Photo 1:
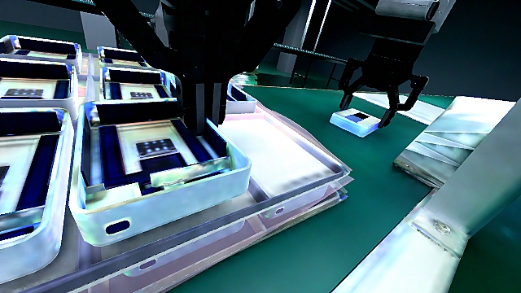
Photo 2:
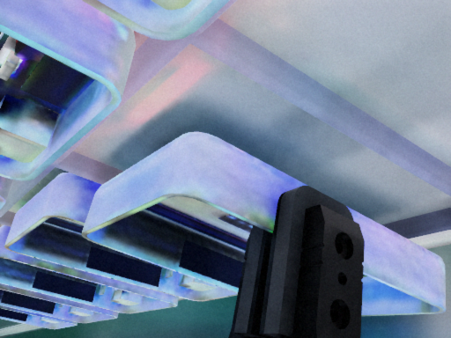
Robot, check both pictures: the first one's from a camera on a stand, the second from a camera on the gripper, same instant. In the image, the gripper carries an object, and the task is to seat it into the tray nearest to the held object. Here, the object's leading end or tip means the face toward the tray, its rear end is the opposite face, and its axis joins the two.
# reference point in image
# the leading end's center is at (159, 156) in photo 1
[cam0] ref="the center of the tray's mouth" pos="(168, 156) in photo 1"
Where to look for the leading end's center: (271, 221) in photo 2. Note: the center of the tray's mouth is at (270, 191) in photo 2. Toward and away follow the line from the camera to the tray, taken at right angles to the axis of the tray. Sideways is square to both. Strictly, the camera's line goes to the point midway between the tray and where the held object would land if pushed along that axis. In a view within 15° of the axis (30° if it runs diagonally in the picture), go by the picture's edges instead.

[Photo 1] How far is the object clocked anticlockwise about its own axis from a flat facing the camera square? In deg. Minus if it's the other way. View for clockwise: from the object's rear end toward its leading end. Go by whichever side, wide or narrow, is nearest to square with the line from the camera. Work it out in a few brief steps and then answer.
Across its leading end, its midline runs from (89, 169) to (210, 146)
Square to the camera, that would run from (90, 164) to (212, 149)
So it's rolled about 9° anticlockwise
So: 9
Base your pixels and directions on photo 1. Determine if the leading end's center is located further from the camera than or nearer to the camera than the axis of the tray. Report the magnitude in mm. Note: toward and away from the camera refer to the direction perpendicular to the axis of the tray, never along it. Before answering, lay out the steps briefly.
Photo 1: leading end at (159, 156), tray at (168, 156)
Photo 2: leading end at (271, 221), tray at (270, 191)
Let g be the gap along the axis, d the offset away from photo 1's camera, and s the offset to the right in photo 1
s ≈ -5.6 mm
In photo 1 it looks 0.4 mm out along the axis: 0.82 g + 0.57 d + 0.01 s = 0.4
In photo 2 it looks 10.4 mm out along the axis: 0.91 g - 0.33 d - 0.27 s = 10.4
Solving: g = 6.6 mm, d = -8.7 mm
So: 8.7 mm nearer
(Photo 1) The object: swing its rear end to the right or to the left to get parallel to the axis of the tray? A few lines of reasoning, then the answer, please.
Leading end at (159, 156)
10 mm back along its center line: (157, 141)
If it were straight, that would be at (158, 142)
The difference has a component of 1.1 px to the left
At about 1.91 px/mm, that's 1.1 / 1.91 = 0.6 mm
Its rear end leans asin(0.6 / 10) = 3° that way, so its leading end points to the right
So: Right
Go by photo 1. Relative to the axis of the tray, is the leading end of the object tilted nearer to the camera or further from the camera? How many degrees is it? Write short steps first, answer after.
If it were straight, the object would be seen about 55° from end-on
It's seen about 57° from end-on
Its rear end leans 57 - 55 = 2° further from the camera, so its leading end points nearer to the camera
So: 2 degrees nearer
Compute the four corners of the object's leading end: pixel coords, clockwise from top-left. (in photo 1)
(89, 127), (186, 118), (250, 193), (88, 255)
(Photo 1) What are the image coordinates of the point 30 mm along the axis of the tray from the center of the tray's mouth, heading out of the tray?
(168, 115)
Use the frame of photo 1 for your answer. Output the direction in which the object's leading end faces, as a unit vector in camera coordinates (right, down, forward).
[-0.15, 0.86, 0.49]
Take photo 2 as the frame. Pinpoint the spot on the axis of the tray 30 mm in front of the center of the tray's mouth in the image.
(263, 280)
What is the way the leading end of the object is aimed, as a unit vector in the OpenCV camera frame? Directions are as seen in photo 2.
[0.18, -0.88, 0.44]
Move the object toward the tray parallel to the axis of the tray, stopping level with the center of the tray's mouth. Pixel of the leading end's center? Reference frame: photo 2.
(272, 204)
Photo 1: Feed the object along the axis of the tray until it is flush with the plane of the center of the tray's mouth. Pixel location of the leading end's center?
(159, 164)
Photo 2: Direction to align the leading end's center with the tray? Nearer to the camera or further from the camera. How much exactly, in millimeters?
10.3 mm nearer
